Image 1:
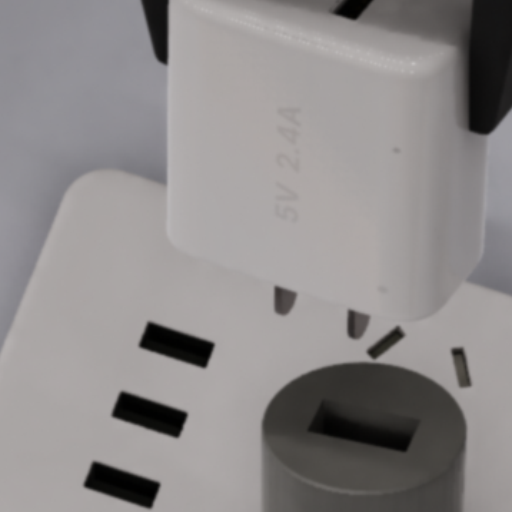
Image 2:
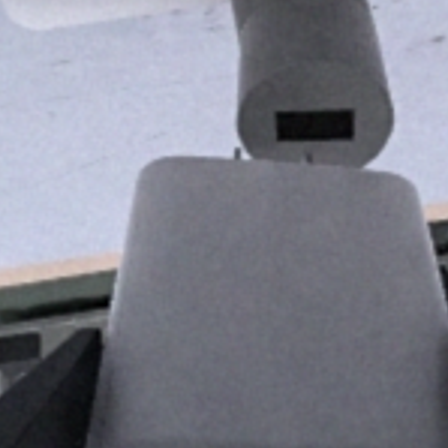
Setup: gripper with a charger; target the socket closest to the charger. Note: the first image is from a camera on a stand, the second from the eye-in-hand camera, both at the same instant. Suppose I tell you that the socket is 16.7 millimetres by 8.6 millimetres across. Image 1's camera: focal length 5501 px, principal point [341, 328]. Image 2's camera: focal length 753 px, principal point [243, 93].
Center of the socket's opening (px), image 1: [364, 425]
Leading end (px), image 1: [322, 323]
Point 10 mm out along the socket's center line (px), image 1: [365, 377]
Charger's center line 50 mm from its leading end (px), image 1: [329, 71]
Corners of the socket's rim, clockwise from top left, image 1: [323, 399], [421, 420], [405, 452], [306, 431]
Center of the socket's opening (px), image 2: [314, 125]
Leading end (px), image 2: [271, 155]
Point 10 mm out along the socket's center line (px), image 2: [317, 158]
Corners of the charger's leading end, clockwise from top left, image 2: [234, 142], [310, 148], [306, 168], [232, 162]
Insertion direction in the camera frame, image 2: [0.02, -0.61, 0.79]
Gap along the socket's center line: 14.7 mm
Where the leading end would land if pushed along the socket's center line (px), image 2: [270, 107]
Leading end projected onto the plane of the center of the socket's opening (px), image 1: [321, 394]
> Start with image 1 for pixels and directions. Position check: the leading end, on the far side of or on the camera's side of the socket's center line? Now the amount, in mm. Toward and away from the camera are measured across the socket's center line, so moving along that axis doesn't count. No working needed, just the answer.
Far side, 7.8 mm
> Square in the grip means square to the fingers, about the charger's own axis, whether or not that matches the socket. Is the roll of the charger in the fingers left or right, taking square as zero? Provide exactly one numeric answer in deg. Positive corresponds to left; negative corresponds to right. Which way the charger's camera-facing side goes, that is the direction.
7.6
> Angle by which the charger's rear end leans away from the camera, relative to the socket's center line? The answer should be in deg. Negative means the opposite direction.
-0.1
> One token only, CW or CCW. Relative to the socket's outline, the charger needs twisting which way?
CCW
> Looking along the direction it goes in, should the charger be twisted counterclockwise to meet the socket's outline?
Yes.
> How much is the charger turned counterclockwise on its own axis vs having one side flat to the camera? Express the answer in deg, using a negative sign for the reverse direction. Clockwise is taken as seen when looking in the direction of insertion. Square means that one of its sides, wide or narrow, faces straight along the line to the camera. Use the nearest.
-25.4
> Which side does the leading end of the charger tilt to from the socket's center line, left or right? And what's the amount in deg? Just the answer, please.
Left, 0.7°
